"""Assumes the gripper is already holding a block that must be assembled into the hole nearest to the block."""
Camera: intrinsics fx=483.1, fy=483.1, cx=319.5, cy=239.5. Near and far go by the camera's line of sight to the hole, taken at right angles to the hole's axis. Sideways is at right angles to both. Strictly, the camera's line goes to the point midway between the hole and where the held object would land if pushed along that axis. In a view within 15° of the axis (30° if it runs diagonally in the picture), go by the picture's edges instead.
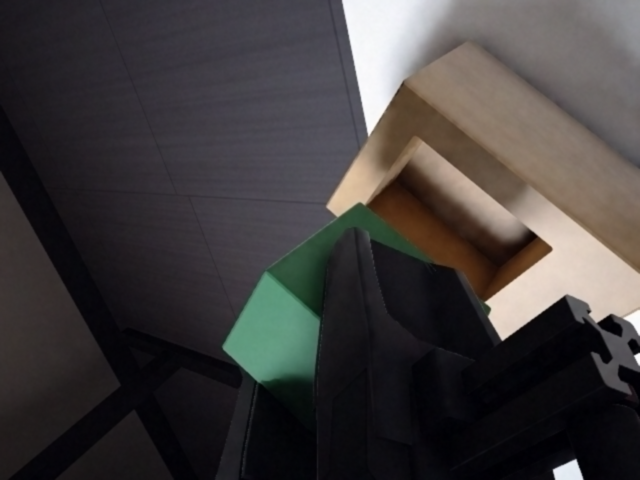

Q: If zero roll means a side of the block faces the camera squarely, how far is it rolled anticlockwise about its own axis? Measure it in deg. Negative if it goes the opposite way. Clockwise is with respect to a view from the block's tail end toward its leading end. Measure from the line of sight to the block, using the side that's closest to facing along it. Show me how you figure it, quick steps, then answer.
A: Across its leading end, its midline runs from [335, 236] to [458, 339]
Square to the camera, that would run from [335, 237] to [458, 339]
So it's rolled about 0°
Answer: 0
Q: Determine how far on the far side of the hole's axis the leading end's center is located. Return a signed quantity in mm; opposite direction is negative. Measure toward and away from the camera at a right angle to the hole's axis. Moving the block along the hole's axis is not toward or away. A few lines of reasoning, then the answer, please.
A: Leading end at [395, 286], hole at [446, 227]
Gap along the axis ≈ 25.2 mm
Pushed straight in, it lands at [436, 236]
Its miss has a component of 13.3 px further from the camera
Scale that way ≈ 2.95 px/mm
Offset = 13.3 / 2.95 = 4.5 mm
Answer: 4.5
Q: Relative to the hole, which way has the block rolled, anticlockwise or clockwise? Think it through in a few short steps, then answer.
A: Across its leading end, its midline runs from [335, 236] to [458, 339]
Matched to the hole, that would run from [337, 234] to [455, 341]
So it's rolled about 3° anticlockwise
Answer: Anticlockwise
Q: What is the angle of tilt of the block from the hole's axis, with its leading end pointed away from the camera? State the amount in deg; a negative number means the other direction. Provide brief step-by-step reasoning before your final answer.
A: If it were straight, the block would be seen about 46° from end-on
It's seen about 37° from end-on
Its tail end leans 46 - 37 = 9° nearer to the camera, so its leading end points further from the camera
Answer: 9
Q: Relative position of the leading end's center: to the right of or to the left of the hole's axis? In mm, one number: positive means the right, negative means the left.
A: -0.7
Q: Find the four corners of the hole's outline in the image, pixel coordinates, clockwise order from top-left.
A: [414, 134], [554, 249], [475, 309], [360, 210]
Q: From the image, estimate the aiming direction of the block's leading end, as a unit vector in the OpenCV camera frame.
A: [0.50, -0.38, 0.78]
